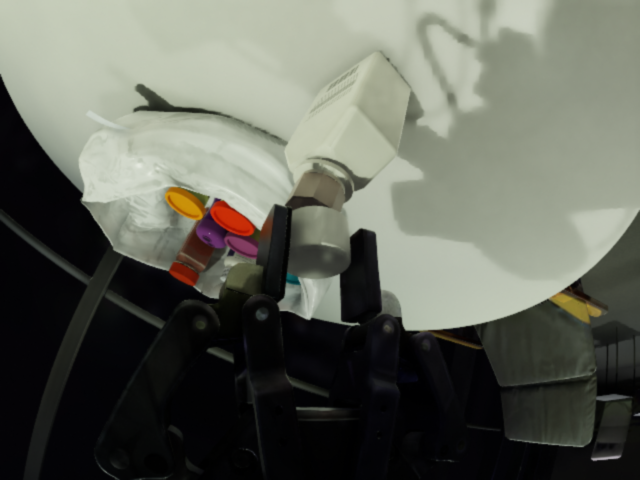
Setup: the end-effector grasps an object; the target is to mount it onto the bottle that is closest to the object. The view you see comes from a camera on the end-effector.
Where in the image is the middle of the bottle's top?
[310, 213]

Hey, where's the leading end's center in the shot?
[314, 228]

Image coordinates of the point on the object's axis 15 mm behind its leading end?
[314, 257]

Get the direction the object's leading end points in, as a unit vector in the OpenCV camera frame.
[-0.01, -0.83, 0.56]

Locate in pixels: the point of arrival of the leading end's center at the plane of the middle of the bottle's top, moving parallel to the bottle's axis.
[319, 216]

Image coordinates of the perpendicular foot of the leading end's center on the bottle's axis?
[305, 224]

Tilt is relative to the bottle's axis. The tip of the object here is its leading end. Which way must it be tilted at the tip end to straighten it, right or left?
right

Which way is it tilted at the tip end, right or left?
left

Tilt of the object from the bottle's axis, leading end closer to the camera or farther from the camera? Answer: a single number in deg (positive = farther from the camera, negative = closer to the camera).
+9

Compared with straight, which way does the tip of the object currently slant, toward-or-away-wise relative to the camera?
Away from the camera
